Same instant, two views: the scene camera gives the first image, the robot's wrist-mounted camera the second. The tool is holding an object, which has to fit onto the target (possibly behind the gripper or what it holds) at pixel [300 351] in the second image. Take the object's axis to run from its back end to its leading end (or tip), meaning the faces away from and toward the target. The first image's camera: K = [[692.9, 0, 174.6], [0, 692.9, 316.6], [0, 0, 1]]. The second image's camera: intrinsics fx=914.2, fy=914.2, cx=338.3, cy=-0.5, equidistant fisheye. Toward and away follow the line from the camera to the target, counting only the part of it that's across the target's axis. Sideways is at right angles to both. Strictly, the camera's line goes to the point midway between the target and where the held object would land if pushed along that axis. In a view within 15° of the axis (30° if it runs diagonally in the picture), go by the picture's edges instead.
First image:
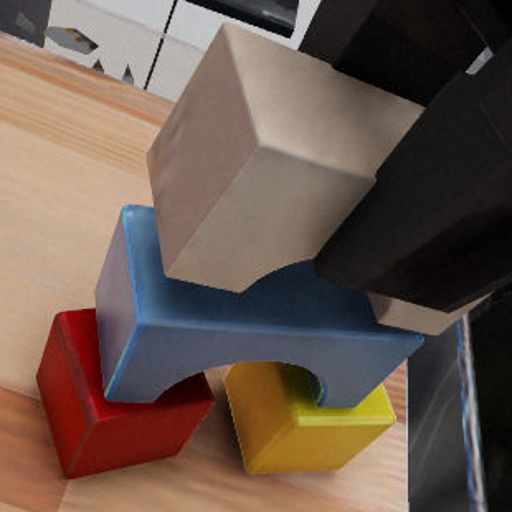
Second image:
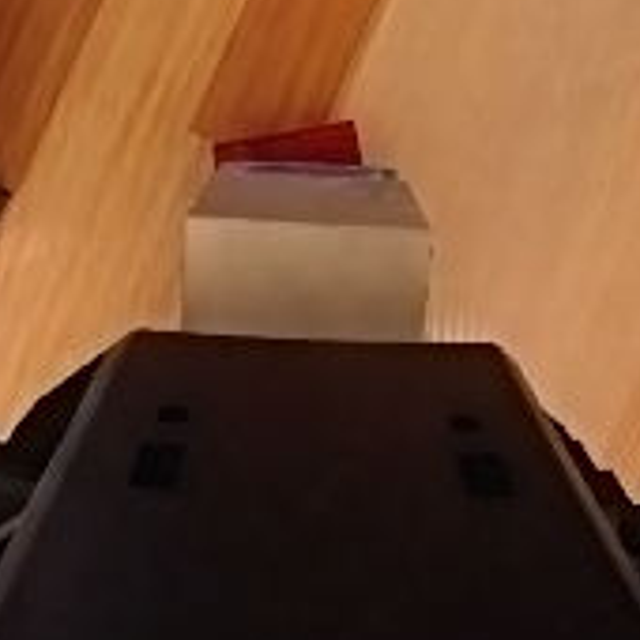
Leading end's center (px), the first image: (296, 250)
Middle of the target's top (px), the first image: (278, 271)
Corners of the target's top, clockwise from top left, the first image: (124, 201), (385, 234), (429, 340), (140, 320)
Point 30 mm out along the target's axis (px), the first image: (353, 158)
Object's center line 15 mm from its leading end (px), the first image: (344, 196)
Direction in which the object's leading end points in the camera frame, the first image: [-0.45, 0.57, 0.69]
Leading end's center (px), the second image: (299, 364)
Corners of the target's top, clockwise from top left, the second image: (219, 162), (398, 170), (380, 522), (208, 515)
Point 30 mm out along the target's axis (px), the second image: (297, 401)
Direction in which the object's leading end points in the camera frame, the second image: [-0.03, 0.00, 1.00]
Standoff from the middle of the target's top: 7 mm
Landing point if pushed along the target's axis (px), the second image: (299, 354)
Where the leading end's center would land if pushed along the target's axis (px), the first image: (281, 272)
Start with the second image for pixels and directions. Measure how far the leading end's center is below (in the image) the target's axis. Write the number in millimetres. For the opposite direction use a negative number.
1
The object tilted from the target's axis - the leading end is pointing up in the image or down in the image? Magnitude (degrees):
9° up
